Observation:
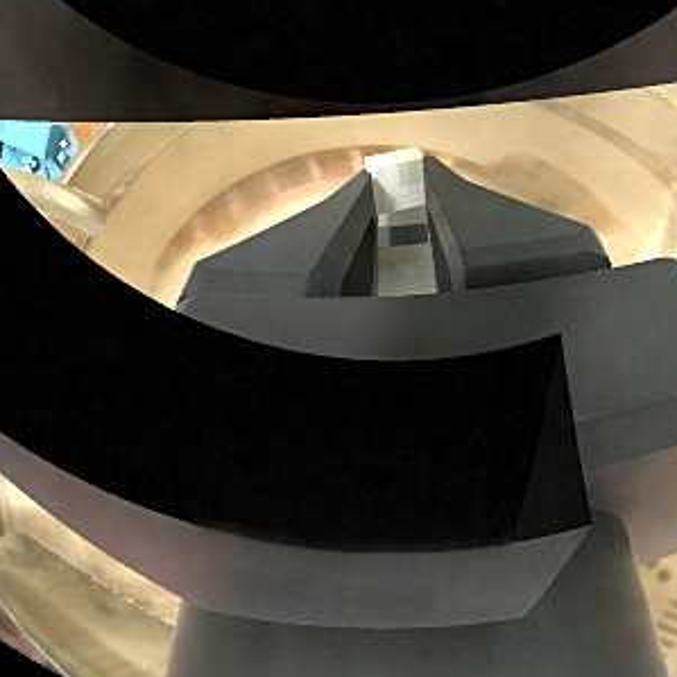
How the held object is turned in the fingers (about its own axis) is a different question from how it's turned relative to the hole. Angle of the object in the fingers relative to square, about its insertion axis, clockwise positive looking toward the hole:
-16°
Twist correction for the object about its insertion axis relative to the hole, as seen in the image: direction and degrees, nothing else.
clockwise 14°
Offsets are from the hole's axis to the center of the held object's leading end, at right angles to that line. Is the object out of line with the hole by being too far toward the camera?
Yes
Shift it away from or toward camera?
Away
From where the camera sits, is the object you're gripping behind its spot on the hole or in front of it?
In front
